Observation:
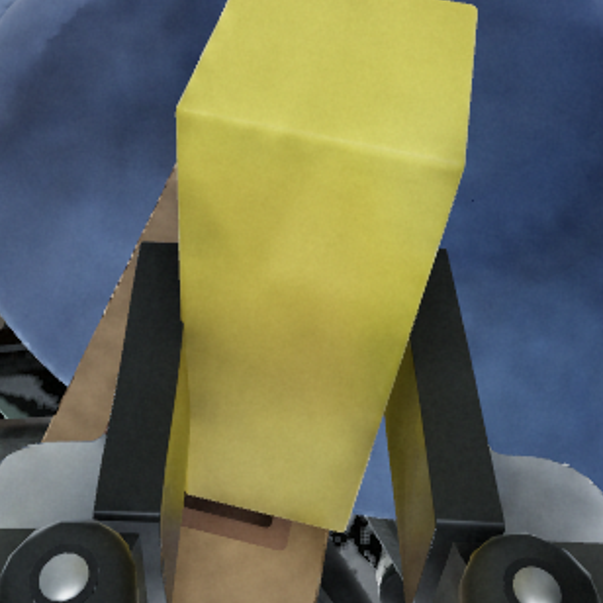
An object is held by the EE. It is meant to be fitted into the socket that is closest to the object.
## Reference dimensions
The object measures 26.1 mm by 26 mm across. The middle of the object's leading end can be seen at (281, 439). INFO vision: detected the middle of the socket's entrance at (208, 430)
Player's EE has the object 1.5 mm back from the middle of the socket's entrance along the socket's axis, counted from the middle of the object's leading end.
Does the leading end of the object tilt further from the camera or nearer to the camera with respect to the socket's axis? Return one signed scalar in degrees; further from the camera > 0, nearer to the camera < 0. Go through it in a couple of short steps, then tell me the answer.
Leading end at (281, 439)
50 mm back along its center line: (310, 249)
If it were straight, that would be at (314, 230)
The difference has a component of 18.8 px nearer to the camera
At about 5.68 px/mm, that's 18.8 / 5.68 = 3.3 mm
Its rear end leans asin(3.3 / 50) = 4° that way, so its leading end points further from the camera
So: 4

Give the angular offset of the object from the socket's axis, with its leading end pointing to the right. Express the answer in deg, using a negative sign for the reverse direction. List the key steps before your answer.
Leading end at (281, 439)
50 mm back along its center line: (310, 249)
If it were straight, that would be at (314, 230)
The difference has a component of 3.1 px to the left
At about 7.93 px/mm, that's 3.1 / 7.93 = 0.4 mm
Its rear end leans asin(0.4 / 50) = 0° that way
So: 0

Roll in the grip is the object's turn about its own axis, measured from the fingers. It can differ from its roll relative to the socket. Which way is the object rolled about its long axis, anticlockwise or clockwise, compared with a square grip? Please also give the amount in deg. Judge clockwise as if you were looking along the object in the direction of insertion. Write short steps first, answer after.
Across its leading end, its midline runs from (206, 421) to (357, 458)
Square in the fingers, that would run from (203, 436) to (357, 442)
So it's rolled about 12° clockwise
So: clockwise, 12 degrees

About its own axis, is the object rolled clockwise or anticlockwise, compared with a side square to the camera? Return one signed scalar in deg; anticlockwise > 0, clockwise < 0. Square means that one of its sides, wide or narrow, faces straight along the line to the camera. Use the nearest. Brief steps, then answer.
Across its leading end, its midline runs from (206, 421) to (357, 458)
Square to the camera, that would run from (205, 426) to (357, 452)
So it's rolled about 4° clockwise
So: -4
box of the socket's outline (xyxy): [100, 348, 303, 528]
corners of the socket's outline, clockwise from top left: (156, 348), (303, 382), (270, 528), (100, 486)
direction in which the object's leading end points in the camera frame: [-0.07, 0.70, 0.71]
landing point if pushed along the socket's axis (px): (280, 444)
